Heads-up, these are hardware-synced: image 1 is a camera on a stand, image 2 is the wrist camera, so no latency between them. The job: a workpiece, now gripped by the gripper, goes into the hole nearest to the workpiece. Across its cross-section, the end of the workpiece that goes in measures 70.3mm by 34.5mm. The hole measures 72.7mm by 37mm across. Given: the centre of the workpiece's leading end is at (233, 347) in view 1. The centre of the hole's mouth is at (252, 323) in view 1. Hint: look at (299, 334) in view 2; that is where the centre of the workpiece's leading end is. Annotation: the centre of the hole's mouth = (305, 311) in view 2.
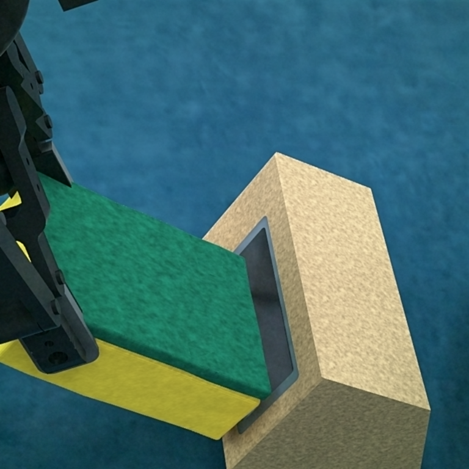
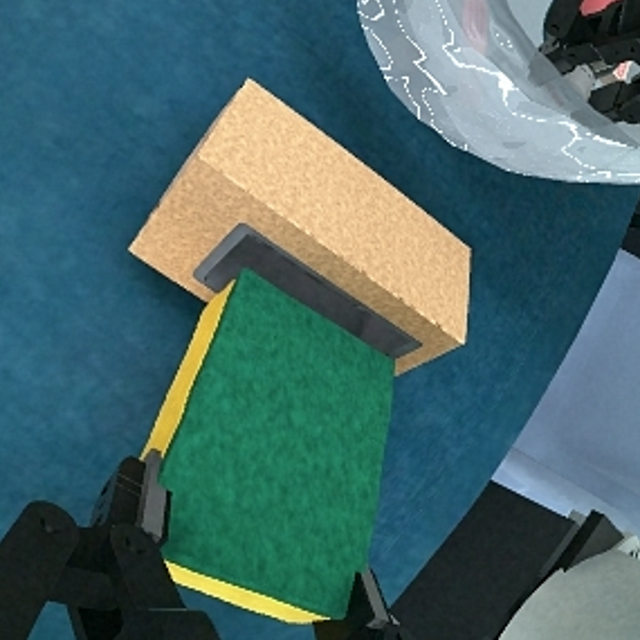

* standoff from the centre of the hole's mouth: 3 mm
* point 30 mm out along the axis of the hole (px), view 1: (185, 302)
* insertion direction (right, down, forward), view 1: [0.83, 0.29, 0.47]
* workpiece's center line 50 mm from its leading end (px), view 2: (266, 449)
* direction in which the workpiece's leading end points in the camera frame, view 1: [0.78, 0.35, 0.52]

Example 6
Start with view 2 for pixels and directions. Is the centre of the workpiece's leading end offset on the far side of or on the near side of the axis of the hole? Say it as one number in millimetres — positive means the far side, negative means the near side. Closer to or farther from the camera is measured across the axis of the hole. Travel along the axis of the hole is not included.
+12

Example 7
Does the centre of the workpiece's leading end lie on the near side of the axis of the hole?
no
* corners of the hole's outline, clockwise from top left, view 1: (265, 224), (293, 370), (238, 426), (215, 281)
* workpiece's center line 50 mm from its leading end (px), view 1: (127, 305)

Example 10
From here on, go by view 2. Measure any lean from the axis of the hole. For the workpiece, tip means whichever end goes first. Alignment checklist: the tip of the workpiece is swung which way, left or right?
left

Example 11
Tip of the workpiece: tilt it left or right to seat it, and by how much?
Right by 2°

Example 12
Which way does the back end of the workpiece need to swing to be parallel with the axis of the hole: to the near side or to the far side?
far side

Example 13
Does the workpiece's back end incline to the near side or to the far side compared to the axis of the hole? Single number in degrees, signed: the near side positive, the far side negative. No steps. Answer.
+5
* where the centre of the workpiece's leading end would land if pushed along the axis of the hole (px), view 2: (300, 328)

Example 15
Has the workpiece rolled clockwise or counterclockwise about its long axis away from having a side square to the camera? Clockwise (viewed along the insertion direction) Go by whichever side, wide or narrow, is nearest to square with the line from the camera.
clockwise
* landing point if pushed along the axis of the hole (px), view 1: (239, 349)
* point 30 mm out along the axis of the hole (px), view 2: (283, 380)

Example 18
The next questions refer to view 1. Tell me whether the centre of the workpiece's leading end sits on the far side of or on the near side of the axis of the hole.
far side

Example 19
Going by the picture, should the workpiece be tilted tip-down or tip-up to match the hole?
tip-up
